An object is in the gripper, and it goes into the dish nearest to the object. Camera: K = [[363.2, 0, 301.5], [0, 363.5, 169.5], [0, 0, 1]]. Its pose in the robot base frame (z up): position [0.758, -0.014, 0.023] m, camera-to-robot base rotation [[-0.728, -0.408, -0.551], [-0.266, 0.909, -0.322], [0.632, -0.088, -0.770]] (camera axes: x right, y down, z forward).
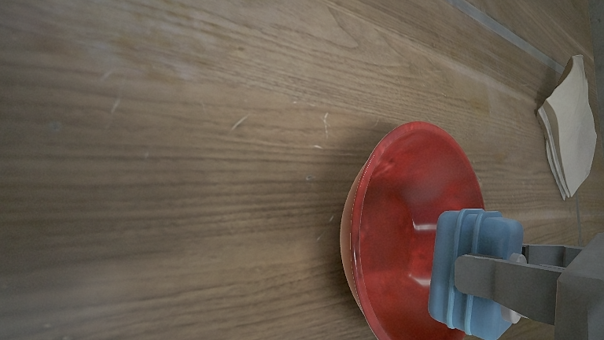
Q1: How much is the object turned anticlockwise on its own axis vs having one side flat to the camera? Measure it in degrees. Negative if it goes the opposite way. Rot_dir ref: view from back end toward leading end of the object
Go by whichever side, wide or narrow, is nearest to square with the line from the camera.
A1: 11

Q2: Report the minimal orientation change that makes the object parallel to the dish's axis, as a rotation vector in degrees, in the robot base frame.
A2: [5, 12, 0]

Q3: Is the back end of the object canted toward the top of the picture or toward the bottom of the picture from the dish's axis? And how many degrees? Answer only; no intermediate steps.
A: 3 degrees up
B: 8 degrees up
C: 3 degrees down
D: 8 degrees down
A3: D

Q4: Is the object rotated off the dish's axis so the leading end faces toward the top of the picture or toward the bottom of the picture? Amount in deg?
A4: Up, 8 degrees

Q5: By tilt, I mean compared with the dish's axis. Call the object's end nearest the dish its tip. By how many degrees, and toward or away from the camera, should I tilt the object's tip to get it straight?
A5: 10 degrees, away from the camera.

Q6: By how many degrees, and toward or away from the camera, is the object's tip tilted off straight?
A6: 10 degrees, toward the camera.

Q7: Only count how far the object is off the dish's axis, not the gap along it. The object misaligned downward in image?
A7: Yes

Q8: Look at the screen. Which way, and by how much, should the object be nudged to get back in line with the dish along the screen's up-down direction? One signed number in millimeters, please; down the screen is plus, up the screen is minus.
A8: -13.9 mm

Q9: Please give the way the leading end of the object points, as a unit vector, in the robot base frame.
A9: [0.21, -0.09, -0.97]

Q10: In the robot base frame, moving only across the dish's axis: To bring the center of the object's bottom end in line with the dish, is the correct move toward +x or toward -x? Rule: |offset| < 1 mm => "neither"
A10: -x

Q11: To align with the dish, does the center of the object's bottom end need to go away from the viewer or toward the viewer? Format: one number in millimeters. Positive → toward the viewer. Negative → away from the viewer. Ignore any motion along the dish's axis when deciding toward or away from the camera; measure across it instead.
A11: -29.0

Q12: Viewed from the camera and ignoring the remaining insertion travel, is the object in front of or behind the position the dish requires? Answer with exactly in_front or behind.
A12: in_front
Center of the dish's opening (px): (434,237)
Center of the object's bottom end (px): (444,260)
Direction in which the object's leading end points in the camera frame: [-0.74, -0.08, 0.67]
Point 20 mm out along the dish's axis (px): (462,239)
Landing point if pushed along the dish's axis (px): (410,256)
